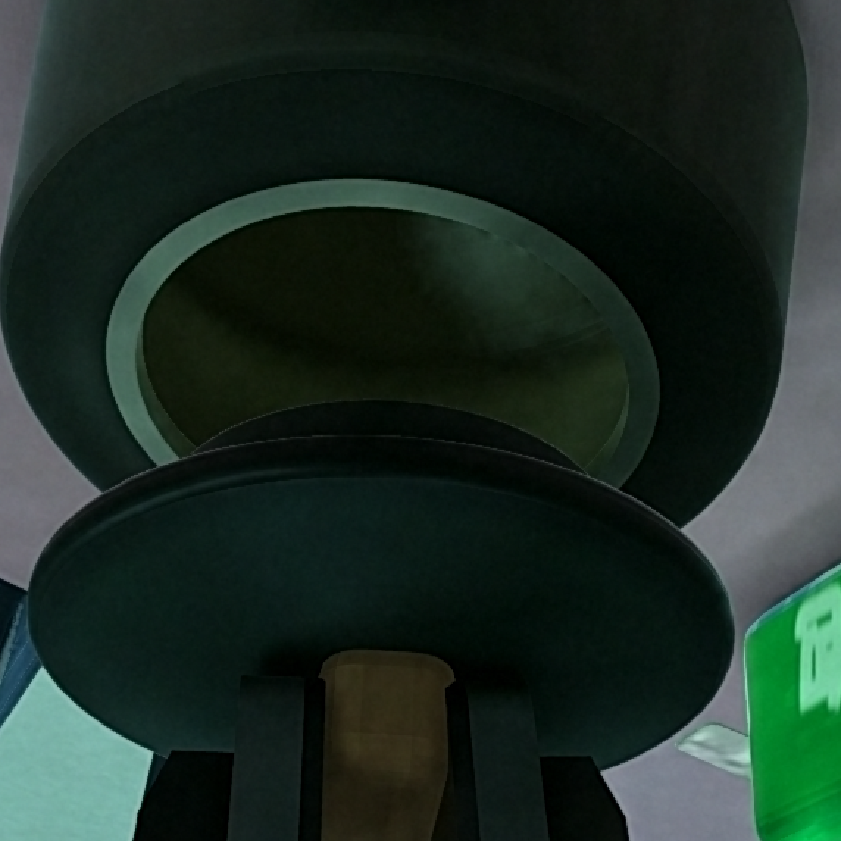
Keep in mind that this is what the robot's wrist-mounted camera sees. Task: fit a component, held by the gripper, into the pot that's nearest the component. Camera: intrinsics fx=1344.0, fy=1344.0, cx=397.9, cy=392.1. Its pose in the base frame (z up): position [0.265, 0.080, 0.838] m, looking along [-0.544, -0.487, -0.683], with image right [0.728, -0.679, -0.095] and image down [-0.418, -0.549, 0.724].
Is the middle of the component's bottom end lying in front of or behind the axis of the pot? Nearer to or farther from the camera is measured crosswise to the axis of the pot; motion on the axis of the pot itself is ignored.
in front
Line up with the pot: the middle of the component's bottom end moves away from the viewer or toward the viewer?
away
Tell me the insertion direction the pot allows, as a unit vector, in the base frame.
[0.00, 0.00, -1.00]
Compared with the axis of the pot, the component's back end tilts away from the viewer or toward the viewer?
away
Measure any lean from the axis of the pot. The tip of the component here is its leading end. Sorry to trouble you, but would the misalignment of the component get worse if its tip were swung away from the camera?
No
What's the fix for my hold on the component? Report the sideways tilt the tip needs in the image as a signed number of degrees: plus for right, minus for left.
4°
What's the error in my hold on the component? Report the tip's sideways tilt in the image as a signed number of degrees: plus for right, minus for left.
-4°
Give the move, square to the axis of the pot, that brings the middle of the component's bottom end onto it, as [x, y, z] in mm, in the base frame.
[-7.4, -3.4, 0.0]
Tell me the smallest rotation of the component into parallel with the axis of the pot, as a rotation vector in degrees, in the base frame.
[-6, 1, 0]
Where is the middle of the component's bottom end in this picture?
(385, 537)
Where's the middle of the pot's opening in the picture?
(380, 399)
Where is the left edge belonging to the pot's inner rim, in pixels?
(134, 366)
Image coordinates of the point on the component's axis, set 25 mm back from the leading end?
(371, 798)
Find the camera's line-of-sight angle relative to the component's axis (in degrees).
58°
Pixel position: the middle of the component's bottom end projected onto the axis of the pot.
(353, 582)
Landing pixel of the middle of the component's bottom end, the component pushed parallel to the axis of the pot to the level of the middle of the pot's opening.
(408, 353)
